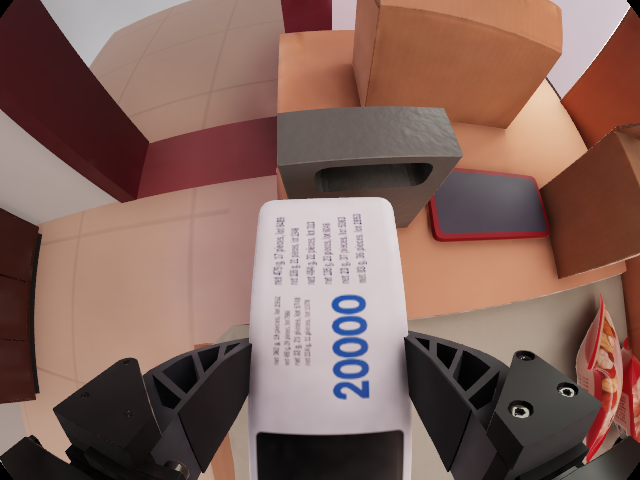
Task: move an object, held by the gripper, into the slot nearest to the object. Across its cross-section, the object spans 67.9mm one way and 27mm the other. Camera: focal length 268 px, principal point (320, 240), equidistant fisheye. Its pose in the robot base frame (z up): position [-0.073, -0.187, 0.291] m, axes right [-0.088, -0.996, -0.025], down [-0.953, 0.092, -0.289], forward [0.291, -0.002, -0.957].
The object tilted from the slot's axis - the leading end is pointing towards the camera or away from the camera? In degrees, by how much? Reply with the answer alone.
away, 9 degrees
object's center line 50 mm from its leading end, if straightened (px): (335, 302)
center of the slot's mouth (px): (374, 177)
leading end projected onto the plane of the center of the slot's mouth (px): (322, 178)
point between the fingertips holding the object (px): (328, 344)
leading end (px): (325, 206)
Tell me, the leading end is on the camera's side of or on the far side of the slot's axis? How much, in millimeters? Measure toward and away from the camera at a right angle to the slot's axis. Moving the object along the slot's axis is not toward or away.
camera's side, 7.7 mm
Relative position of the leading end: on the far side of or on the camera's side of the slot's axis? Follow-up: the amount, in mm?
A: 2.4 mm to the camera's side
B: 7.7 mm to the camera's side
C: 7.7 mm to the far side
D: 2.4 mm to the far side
B
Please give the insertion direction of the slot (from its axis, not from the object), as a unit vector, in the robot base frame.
[1.00, 0.00, 0.00]
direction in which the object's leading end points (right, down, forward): [-0.01, -0.90, 0.43]
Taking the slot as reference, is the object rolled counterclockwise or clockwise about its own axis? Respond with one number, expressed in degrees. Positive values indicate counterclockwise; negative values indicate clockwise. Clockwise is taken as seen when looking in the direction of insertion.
0
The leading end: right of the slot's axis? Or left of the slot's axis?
left
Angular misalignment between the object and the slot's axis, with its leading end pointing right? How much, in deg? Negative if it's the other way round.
+3
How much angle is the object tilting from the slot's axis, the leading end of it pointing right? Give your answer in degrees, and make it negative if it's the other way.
+3
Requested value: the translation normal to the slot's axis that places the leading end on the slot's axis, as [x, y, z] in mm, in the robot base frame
[0.0, -29.8, -3.3]
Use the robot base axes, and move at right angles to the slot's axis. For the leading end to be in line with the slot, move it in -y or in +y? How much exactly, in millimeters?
-y, 29.8 mm
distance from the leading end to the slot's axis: 30.0 mm
